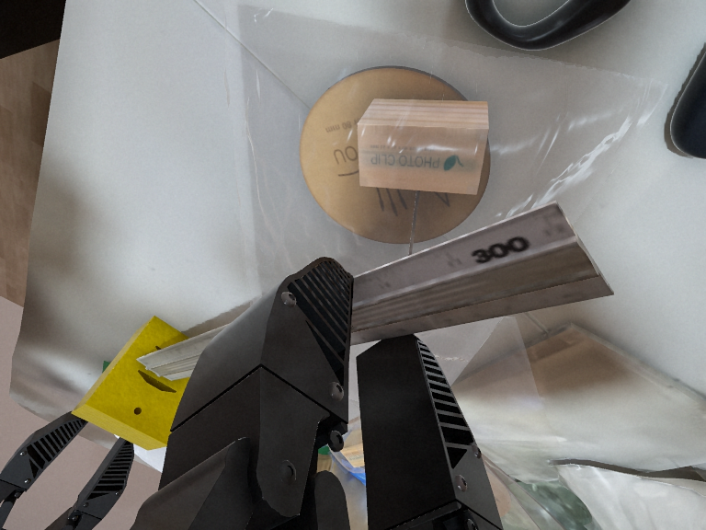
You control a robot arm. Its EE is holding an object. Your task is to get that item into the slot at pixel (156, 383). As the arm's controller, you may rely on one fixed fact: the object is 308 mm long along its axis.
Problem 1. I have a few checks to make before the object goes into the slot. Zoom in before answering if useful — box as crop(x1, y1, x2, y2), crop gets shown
crop(90, 300, 220, 430)
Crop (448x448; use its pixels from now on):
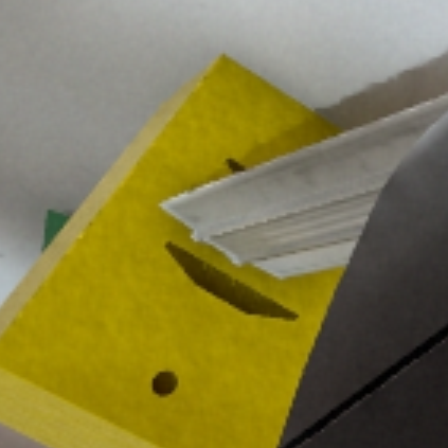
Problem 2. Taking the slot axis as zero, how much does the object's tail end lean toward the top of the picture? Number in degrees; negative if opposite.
-5
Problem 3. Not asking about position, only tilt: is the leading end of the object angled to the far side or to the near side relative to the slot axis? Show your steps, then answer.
If it were straight, the object would be seen about 20° from end-on
It's seen about 16° from end-on
Its tail end leans 20 - 16 = 4° to the near side, so its leading end points to the far side
Answer: far side
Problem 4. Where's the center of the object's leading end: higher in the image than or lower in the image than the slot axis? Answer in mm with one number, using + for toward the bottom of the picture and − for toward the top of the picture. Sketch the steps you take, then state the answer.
Leading end at (219, 245), slot at (228, 289)
Gap along the axis ≈ 2.1 mm
Pushed straight in, it lands at (216, 247)
Its miss has a component of 42.5 px toward the top of the picture
Scale that way ≈ 4.4 px/mm
Offset = 42.5 / 4.4 = 9.7 mm
Answer: -9.7
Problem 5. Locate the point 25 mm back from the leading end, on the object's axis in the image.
(256, 235)
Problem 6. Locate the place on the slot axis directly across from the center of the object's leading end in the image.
(231, 287)
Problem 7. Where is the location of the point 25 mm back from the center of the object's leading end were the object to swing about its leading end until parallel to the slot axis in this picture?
(260, 221)
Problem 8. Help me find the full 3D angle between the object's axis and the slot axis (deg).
7
